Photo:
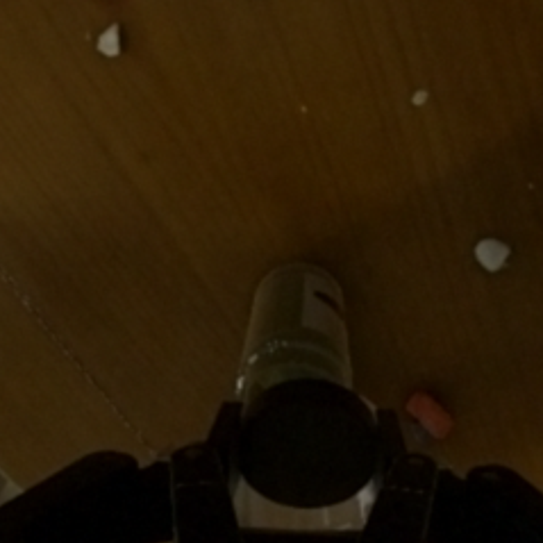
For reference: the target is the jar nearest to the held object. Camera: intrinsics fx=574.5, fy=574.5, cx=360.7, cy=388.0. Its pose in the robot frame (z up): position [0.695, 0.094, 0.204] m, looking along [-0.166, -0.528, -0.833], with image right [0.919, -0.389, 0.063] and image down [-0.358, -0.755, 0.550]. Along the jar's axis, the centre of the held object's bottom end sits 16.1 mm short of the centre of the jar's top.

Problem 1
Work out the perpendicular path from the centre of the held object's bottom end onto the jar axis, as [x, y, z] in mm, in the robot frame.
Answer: [-5.8, 0.8, 0.0]
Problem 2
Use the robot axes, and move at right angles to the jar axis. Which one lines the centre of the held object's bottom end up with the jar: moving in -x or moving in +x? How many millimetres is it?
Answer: -x, 6 mm
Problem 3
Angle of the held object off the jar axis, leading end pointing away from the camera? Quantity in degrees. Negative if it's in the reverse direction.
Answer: -1
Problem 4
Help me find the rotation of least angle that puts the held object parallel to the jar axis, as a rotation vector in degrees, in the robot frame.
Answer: [0, 2, 0]
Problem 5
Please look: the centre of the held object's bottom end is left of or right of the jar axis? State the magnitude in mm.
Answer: right, 5 mm
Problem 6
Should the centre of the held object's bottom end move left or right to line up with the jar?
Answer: left
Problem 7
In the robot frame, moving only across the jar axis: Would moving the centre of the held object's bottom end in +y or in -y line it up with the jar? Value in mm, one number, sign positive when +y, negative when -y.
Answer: 1
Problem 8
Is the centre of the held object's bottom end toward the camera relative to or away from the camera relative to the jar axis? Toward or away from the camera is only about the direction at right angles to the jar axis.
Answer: toward
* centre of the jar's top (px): (293, 410)
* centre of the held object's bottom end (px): (309, 434)
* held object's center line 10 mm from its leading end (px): (307, 455)
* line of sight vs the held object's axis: 39°
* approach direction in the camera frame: [-0.06, -0.55, 0.83]
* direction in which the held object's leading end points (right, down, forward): [-0.04, -0.57, 0.82]
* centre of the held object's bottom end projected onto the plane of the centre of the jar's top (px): (309, 405)
